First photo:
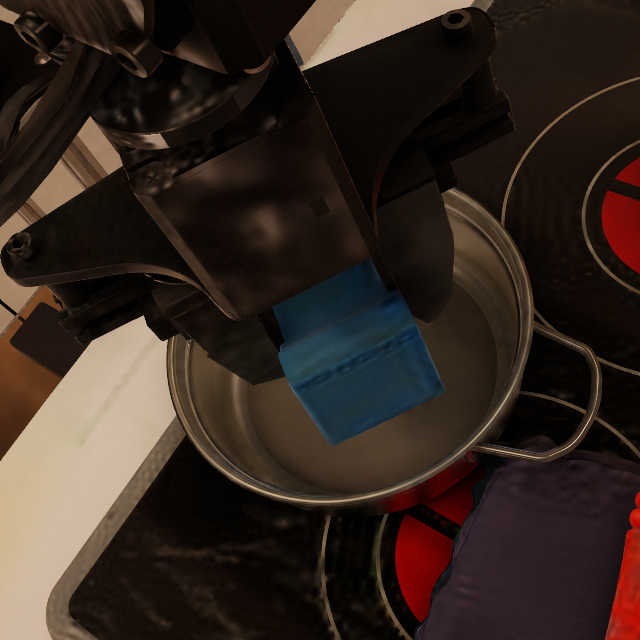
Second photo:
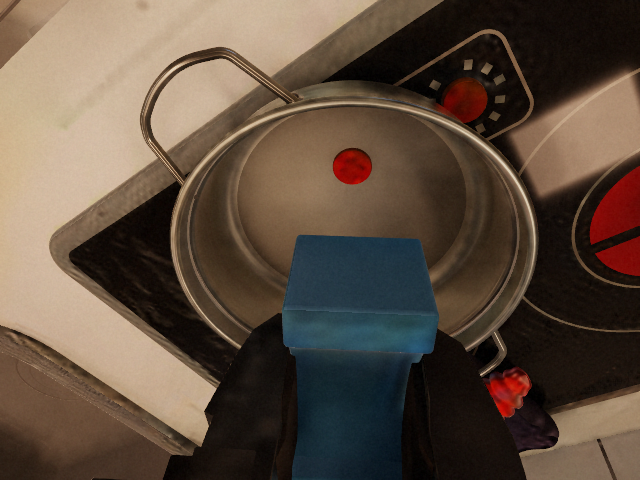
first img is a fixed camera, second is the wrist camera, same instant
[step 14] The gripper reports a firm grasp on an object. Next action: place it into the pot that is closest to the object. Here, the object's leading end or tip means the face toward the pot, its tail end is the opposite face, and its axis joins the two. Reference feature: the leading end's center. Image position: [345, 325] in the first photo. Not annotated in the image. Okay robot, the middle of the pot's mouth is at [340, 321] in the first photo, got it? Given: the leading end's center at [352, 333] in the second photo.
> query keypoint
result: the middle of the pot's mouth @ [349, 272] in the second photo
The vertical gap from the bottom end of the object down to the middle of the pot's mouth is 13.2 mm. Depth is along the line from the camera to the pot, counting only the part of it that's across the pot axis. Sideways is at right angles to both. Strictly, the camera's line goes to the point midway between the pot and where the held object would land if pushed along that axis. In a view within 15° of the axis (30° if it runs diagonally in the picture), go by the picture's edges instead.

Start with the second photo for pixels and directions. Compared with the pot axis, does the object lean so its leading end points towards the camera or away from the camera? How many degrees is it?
away, 6°

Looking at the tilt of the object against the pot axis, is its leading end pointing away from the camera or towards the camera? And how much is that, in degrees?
away, 6°

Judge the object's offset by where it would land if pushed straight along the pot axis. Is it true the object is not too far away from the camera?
No

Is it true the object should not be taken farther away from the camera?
Yes
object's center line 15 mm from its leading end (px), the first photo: [326, 289]
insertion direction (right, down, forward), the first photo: [0.29, 0.47, 0.83]
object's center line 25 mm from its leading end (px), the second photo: [353, 410]
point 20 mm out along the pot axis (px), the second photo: [348, 327]
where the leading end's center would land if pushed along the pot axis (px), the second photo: [353, 299]
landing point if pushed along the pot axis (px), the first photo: [359, 349]
